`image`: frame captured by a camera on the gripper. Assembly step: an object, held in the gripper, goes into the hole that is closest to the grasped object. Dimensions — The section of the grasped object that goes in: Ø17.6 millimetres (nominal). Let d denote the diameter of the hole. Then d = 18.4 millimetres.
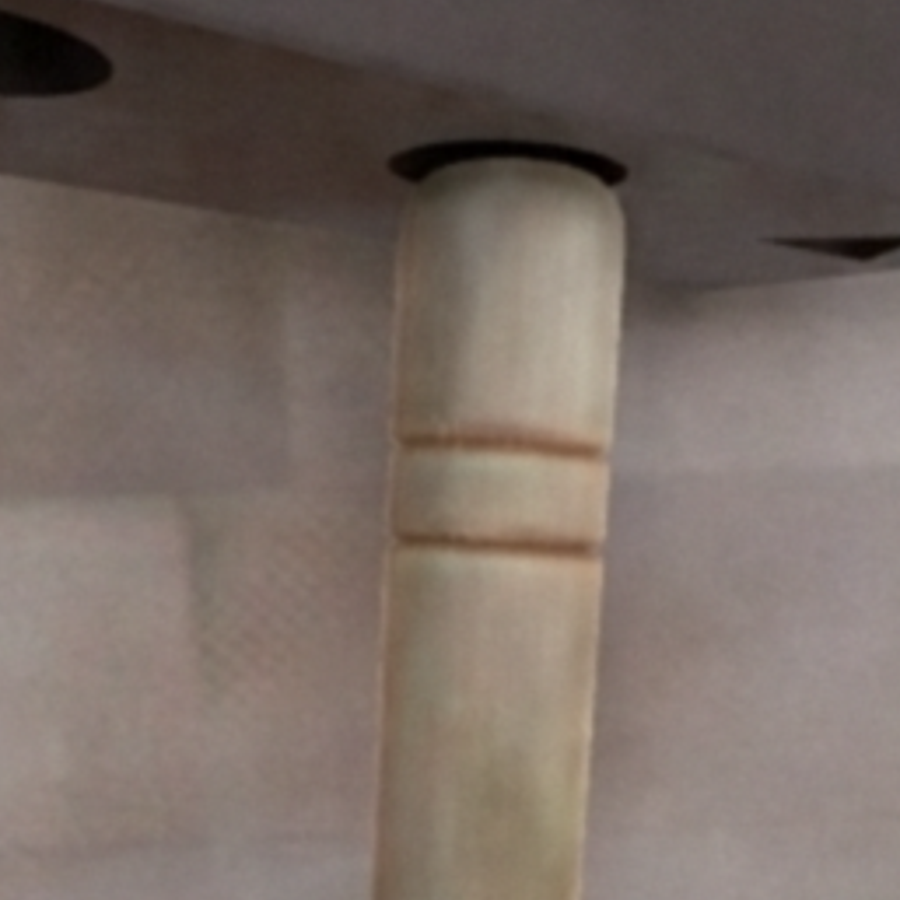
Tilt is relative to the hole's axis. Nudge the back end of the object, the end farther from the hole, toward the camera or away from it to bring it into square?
Away from it
